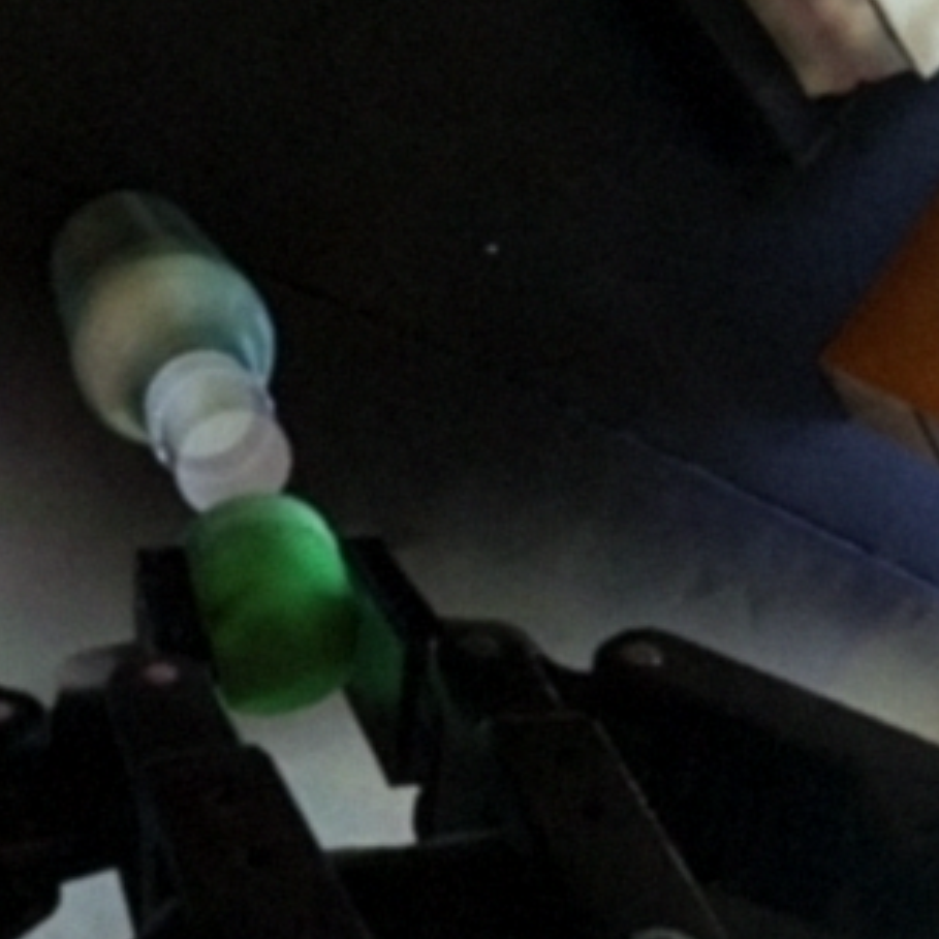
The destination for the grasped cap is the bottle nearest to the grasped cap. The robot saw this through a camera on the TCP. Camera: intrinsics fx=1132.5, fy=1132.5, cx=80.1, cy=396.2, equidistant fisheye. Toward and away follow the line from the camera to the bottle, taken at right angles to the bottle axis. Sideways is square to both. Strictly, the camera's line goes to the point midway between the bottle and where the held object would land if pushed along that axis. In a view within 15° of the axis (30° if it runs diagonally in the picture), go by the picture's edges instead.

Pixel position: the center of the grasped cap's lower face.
(251, 560)
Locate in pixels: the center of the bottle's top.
(233, 465)
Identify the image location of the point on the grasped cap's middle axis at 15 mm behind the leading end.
(269, 621)
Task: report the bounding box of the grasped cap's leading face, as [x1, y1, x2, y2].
[171, 491, 330, 623]
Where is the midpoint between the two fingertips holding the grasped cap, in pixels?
(256, 601)
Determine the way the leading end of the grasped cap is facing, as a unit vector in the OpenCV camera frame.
[-0.05, -0.46, 0.89]
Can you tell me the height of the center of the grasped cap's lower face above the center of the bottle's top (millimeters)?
30 mm
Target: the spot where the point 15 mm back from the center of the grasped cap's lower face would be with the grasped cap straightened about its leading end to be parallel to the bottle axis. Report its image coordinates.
(274, 608)
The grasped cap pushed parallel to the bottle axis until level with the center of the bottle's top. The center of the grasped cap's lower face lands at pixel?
(215, 481)
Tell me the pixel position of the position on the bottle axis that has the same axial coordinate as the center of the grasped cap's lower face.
(273, 542)
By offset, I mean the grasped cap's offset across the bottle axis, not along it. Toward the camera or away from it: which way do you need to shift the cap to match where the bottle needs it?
Toward
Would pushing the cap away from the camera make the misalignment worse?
Yes
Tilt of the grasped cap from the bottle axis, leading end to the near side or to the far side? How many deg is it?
near side, 7 degrees
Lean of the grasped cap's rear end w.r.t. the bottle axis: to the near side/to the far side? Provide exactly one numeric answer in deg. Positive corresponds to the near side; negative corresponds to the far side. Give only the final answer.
-7
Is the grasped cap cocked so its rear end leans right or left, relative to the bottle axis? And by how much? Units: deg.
left, 5 degrees
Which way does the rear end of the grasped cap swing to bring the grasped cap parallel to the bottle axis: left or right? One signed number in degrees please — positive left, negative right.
-5
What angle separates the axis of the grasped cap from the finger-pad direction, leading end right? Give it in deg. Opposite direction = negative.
0
